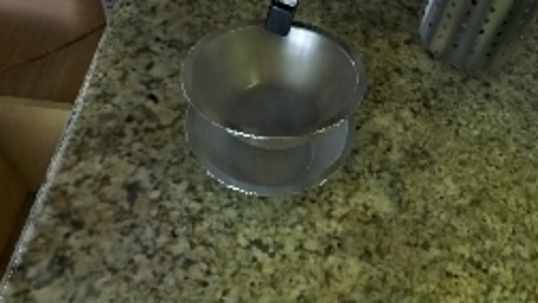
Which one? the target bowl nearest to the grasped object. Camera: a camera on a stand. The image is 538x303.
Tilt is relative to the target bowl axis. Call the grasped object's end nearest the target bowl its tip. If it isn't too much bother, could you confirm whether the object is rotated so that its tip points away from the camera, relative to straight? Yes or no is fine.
No

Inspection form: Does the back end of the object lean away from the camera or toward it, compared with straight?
The back end leans 9° away from the camera.

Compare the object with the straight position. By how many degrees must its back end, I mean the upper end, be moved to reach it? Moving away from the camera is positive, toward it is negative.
-9°
